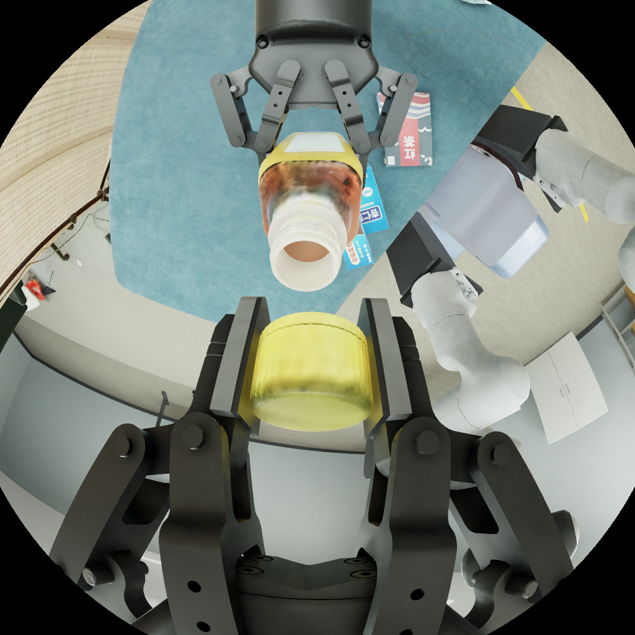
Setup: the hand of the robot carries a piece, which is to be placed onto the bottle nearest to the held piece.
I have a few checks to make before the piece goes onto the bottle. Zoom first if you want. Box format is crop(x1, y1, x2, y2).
crop(110, 190, 410, 490)
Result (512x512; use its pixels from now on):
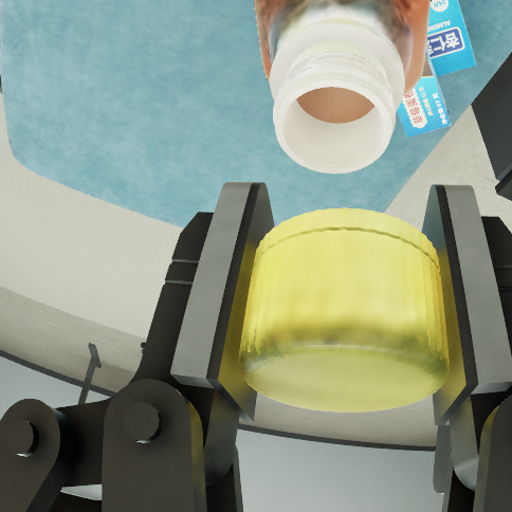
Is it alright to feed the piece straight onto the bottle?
No. Shift the piece 4.0 mm left and 5.0 mm closer to the camera. Then slide it straight on.
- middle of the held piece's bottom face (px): x=346, y=267
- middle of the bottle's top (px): x=333, y=130
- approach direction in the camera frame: [0.02, -0.75, 0.67]
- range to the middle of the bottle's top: 9.0 cm
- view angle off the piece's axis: 55.5°
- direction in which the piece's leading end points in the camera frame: [0.01, -0.75, 0.66]
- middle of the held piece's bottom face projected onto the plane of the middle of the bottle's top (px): x=350, y=150
